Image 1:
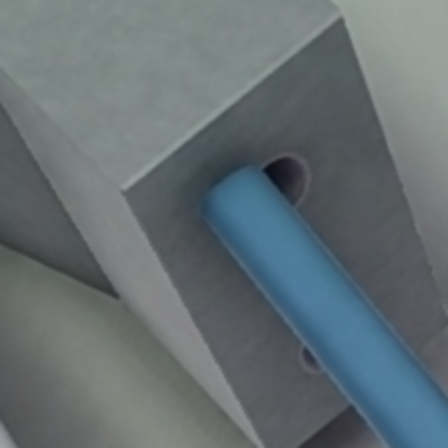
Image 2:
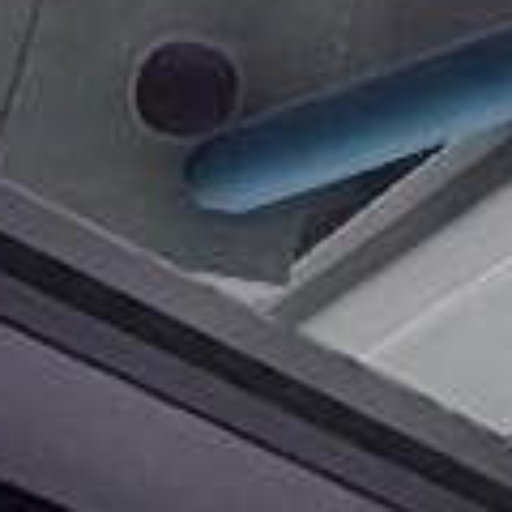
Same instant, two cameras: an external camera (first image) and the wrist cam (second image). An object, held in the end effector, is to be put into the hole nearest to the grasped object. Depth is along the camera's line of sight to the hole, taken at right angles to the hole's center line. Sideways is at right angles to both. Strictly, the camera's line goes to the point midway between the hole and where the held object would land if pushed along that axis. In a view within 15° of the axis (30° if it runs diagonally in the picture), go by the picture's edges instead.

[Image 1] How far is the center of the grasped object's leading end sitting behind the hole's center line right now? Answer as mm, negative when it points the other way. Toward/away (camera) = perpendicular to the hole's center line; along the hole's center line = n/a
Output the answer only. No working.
-8.1
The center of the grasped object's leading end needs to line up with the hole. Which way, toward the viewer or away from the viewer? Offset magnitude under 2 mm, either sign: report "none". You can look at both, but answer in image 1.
Away
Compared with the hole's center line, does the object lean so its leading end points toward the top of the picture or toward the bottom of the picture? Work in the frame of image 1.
Up
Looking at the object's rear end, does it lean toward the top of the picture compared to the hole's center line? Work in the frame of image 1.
No
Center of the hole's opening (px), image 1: [270, 195]
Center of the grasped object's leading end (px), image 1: [230, 192]
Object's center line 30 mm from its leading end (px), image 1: [400, 401]
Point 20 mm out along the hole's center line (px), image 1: [390, 310]
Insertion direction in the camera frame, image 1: [-0.52, -0.64, 0.57]
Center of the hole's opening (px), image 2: [187, 89]
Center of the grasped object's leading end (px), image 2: [222, 174]
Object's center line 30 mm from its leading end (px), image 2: [415, 105]
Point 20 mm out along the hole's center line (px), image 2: [288, 48]
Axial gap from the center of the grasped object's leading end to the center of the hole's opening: 1.9 mm
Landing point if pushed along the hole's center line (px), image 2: [212, 177]
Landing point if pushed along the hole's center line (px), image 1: [220, 181]
